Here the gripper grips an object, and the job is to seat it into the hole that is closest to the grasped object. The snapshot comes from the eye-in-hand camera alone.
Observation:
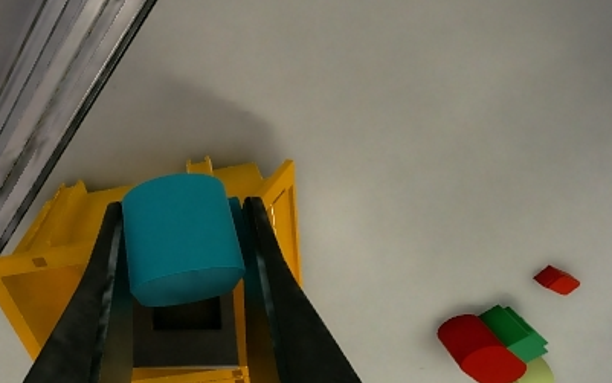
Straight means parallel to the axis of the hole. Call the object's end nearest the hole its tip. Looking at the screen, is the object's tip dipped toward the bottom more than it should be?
No
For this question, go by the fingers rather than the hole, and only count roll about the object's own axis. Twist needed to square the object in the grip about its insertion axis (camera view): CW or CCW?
CW
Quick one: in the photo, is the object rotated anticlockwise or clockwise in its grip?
It's rotated anticlockwise in its grip.
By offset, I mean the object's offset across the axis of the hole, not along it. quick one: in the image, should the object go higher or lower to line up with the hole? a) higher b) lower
a
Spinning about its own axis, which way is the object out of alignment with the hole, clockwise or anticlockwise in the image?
It's out anticlockwise.
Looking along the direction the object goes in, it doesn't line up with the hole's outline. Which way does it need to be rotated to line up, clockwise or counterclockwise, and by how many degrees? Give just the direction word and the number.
clockwise 8.8
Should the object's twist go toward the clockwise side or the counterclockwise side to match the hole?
clockwise
